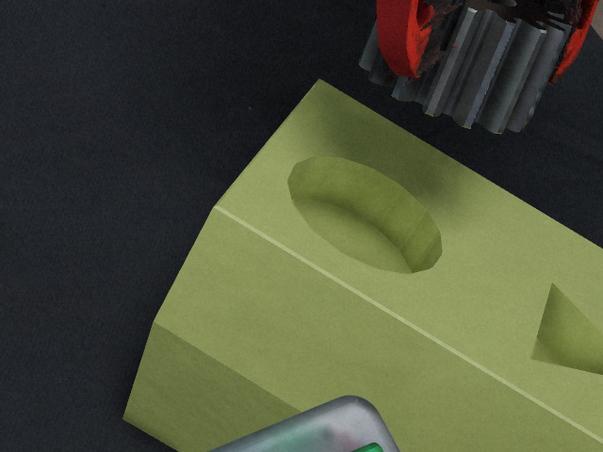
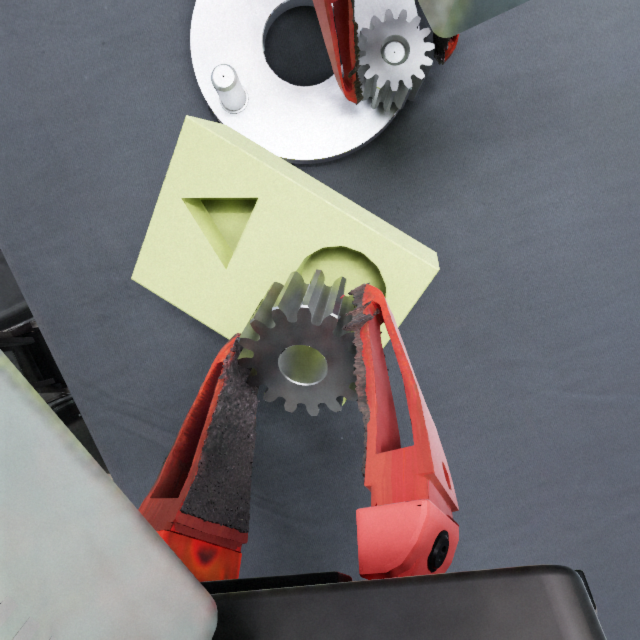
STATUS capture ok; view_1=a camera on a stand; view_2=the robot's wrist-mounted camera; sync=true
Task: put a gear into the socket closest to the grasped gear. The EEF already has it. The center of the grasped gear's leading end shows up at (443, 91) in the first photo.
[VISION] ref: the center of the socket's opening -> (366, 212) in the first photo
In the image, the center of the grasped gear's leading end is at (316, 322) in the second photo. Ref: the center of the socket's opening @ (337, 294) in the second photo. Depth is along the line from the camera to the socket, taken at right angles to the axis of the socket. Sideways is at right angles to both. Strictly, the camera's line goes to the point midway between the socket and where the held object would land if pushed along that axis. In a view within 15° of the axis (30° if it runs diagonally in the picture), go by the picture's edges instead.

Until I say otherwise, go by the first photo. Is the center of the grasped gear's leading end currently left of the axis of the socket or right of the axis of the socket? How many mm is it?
0.5 mm right
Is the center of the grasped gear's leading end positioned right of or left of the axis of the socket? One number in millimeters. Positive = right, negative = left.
0.5
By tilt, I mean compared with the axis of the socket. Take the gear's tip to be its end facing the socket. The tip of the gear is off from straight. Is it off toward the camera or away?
toward
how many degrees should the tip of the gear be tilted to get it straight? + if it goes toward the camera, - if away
-8°
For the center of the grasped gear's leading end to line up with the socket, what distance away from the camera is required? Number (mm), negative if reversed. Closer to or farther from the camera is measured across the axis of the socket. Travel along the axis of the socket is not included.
0.3
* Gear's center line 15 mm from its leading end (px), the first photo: (467, 33)
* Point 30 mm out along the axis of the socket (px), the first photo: (423, 120)
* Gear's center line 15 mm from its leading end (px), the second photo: (308, 346)
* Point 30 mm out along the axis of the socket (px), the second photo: (322, 316)
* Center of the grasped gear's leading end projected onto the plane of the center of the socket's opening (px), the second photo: (337, 292)
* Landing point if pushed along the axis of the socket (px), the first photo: (367, 214)
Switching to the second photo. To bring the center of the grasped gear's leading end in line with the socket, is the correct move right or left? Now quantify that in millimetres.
0.3 mm right
